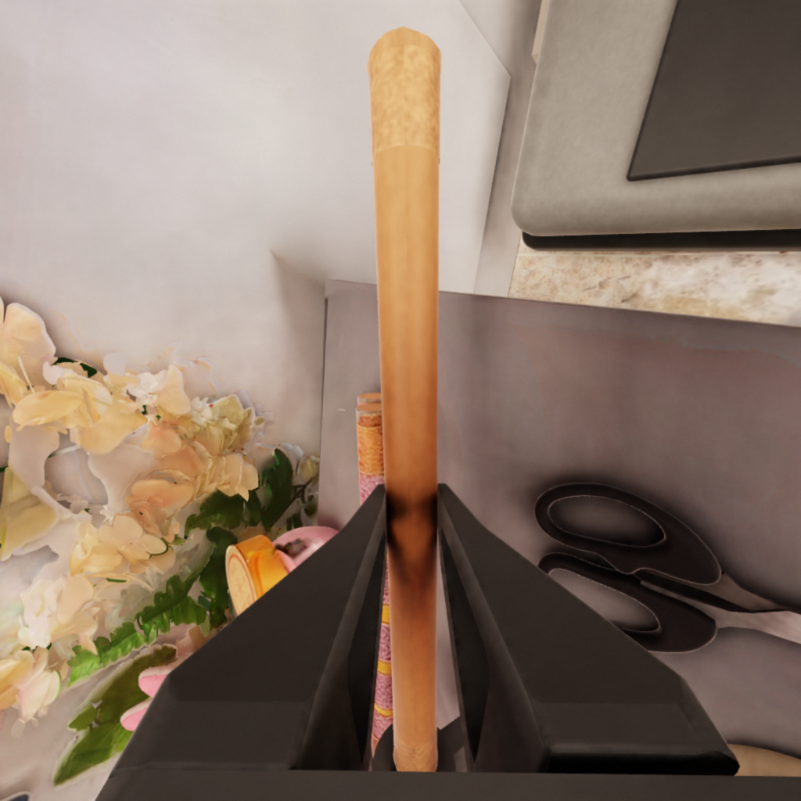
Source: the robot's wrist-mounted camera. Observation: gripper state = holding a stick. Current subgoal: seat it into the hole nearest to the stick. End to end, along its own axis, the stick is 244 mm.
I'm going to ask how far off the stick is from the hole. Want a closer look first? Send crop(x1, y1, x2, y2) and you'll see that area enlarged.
crop(320, 581, 540, 801)
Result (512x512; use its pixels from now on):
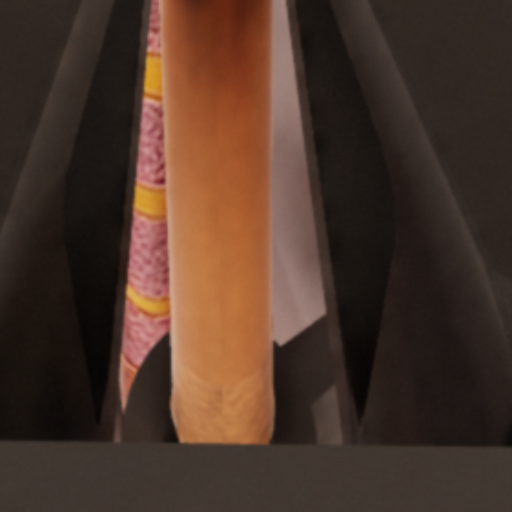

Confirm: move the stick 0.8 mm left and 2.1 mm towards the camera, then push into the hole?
Yes. It's already straight, so go ahead.

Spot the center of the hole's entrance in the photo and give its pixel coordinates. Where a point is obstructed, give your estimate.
[218, 429]

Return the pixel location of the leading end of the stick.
[222, 411]

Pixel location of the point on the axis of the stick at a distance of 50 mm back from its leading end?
[218, 198]

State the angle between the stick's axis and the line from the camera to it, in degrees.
28°

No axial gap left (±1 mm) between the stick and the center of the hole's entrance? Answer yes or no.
Yes

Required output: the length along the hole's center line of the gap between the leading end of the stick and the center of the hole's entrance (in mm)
0.6 mm

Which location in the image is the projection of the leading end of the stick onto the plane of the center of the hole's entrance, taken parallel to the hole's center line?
[222, 414]

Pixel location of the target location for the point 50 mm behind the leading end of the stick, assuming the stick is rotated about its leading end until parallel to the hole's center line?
[220, 194]

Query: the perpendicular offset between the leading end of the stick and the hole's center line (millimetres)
2.3 mm
